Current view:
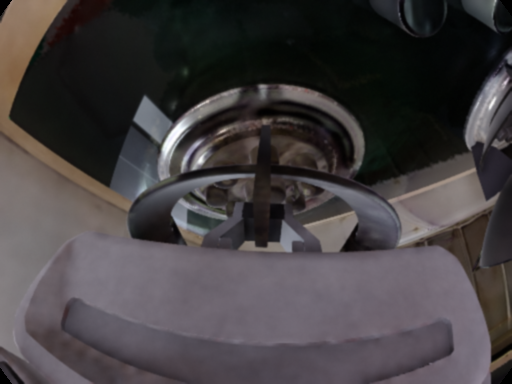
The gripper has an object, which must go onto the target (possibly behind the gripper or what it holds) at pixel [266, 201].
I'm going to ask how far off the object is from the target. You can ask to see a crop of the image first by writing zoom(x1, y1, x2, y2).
zoom(120, 70, 410, 360)
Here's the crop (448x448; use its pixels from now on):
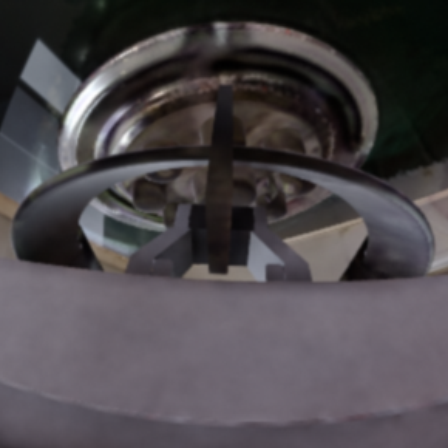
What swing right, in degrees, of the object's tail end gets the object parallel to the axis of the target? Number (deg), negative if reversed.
8
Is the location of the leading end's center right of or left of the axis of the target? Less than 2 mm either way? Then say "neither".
Left
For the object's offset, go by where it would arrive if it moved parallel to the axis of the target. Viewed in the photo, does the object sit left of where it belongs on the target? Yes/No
Yes
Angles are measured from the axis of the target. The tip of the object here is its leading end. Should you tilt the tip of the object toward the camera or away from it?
toward
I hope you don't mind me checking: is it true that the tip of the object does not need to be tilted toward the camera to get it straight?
No
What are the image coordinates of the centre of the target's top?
(227, 202)
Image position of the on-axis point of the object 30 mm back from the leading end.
(221, 275)
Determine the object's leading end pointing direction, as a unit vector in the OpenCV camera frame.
[0.06, -0.77, 0.63]
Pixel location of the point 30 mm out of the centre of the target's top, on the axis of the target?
(232, 243)
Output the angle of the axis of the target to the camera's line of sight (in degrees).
62°
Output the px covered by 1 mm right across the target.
1.5
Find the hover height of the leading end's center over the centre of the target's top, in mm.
22.0 mm
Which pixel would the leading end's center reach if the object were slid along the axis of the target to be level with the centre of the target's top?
(219, 203)
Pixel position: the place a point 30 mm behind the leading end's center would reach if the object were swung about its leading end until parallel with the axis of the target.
(228, 277)
